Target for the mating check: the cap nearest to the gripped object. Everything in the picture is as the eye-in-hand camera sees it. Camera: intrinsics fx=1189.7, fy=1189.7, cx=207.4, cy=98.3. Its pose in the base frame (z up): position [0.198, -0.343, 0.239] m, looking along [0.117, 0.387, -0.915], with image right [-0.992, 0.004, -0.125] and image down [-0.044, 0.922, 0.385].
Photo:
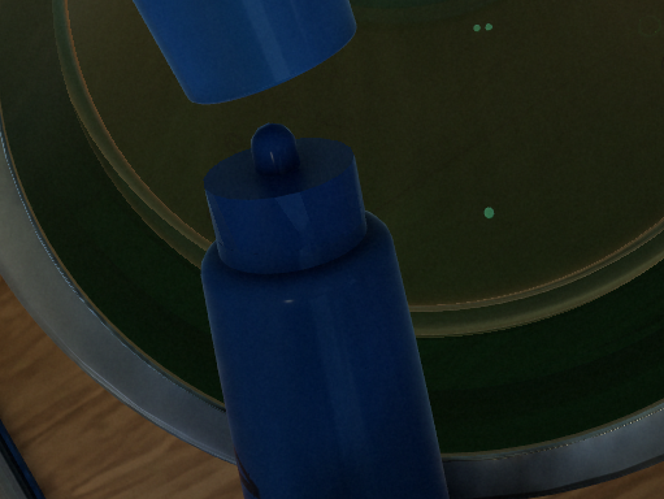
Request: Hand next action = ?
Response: Swing the gripped object's rear end 11 degrees right and 2 degrees towards the camera, pivoting on its leading end. Move the gripped object 2.2 mm right. Then slide it straight in.

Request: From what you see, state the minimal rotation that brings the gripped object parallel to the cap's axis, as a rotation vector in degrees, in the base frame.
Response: [0, -1, 12]

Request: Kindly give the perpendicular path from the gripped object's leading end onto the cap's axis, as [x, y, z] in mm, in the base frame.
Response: [-2.0, -0.9, -0.2]

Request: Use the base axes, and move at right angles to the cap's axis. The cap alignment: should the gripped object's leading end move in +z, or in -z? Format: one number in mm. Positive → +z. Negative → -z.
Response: -0.2

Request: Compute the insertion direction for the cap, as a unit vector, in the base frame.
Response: [0.41, -0.91, -0.06]

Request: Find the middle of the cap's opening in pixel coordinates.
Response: (272, 62)

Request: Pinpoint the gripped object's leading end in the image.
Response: (269, 124)

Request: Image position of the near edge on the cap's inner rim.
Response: (282, 81)

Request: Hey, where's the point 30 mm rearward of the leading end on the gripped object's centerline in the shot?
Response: (335, 444)

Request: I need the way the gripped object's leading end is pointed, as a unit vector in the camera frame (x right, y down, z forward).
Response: [-0.21, -0.93, -0.29]

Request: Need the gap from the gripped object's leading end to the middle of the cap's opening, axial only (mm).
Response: 4.6 mm

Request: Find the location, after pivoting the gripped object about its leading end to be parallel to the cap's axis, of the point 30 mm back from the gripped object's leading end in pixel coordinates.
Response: (404, 430)

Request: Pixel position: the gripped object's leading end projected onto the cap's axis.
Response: (294, 114)

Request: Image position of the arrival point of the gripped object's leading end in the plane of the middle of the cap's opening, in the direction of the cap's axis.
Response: (246, 72)
